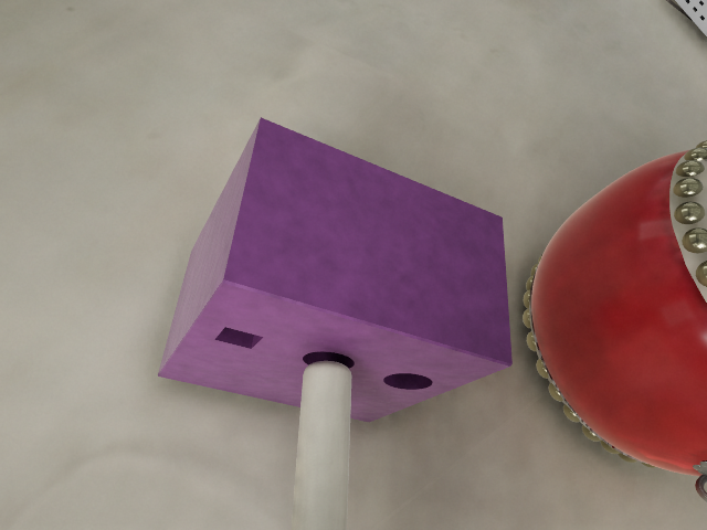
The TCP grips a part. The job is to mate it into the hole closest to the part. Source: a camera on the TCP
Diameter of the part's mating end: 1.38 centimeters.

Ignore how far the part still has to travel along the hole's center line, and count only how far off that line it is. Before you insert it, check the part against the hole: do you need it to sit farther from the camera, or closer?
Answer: Farther
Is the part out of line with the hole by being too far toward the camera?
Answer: Yes
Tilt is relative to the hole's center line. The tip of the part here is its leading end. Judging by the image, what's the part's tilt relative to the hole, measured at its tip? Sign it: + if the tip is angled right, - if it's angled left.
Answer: -3°
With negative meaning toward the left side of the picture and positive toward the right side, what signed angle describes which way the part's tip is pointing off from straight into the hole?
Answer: -3°
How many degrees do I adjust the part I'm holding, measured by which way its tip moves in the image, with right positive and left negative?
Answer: 3°
